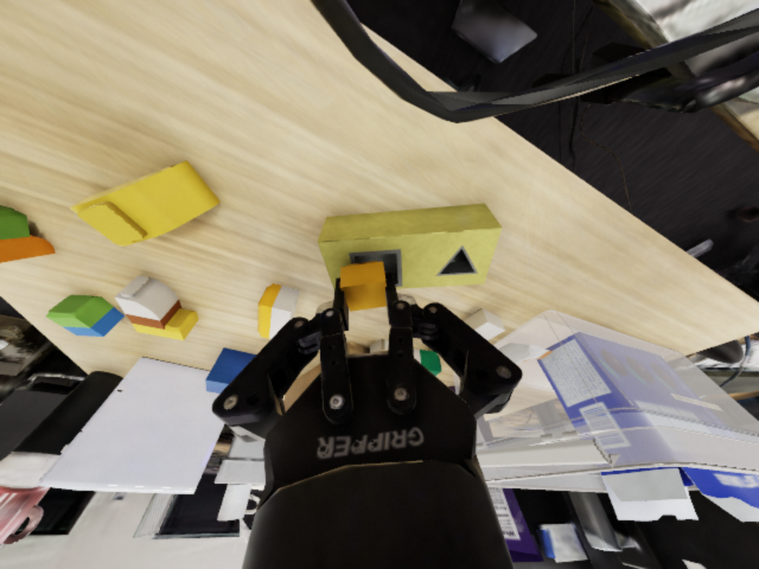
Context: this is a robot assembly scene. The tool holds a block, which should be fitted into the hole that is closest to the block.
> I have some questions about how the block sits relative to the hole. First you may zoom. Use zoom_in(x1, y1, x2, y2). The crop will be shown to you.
zoom_in(310, 210, 430, 330)
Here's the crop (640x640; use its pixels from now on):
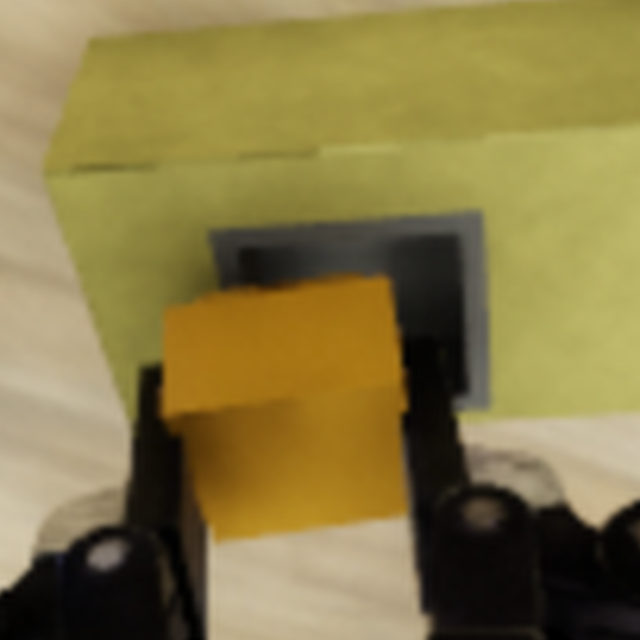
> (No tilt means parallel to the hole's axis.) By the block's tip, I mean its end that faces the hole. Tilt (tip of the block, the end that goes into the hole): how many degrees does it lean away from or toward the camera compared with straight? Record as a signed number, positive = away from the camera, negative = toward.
-6°
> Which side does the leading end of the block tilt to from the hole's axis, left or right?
Left
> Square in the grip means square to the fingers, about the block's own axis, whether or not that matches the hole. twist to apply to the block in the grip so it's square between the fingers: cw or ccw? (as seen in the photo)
cw
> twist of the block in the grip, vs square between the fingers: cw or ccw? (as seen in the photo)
ccw
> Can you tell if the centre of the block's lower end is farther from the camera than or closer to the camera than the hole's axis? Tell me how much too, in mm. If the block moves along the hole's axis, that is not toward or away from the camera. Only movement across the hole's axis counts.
1.4 mm farther
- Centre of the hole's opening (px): (359, 325)
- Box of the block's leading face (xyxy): [187, 267, 387, 406]
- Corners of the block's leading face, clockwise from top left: (187, 294), (368, 267), (387, 383), (226, 406)
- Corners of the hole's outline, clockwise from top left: (235, 248), (460, 232), (469, 395), (271, 407)
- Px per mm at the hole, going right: 6.5
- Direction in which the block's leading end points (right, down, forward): [-0.09, -0.78, 0.62]
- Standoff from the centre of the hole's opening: 2.9 mm
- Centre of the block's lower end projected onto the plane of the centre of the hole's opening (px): (294, 328)
